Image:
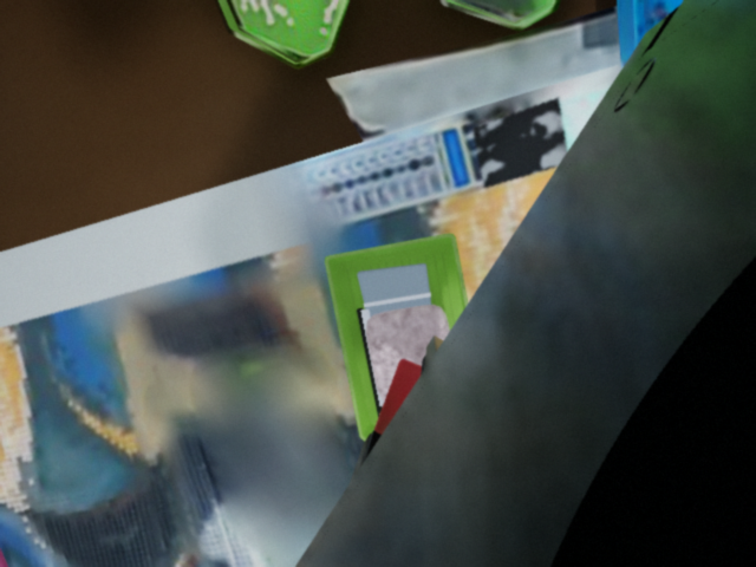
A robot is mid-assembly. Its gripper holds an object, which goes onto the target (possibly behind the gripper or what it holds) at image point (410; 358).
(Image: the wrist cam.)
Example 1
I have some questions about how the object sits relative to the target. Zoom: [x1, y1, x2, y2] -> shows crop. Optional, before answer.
[330, 220, 610, 500]
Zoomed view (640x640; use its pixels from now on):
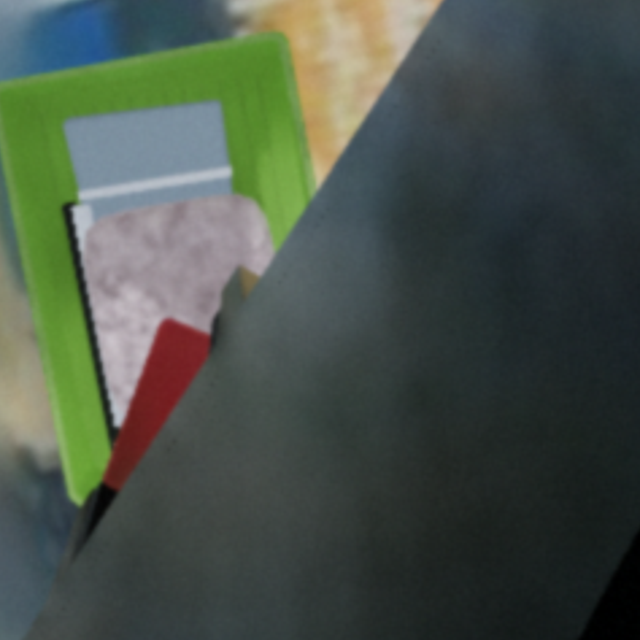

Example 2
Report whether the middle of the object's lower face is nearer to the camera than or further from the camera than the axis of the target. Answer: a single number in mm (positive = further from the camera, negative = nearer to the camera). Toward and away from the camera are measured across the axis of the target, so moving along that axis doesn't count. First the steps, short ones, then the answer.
Leading end at (224, 436), target at (186, 317)
Gap along the axis ≈ 50.0 mm
Pushed straight on, it lands at (239, 307)
Its miss has a component of 19.4 px nearer to the camera
Scale that way ≈ 6.0 px/mm
Offset = 19.4 / 6.0 = 3.2 mm
So: -3.2
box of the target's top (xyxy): [81, 205, 290, 423]
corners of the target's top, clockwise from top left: (81, 232), (256, 205), (290, 401), (119, 423)
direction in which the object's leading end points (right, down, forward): [0.14, -0.15, 0.98]
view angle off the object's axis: 22°
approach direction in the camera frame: [0.14, -0.18, 0.97]
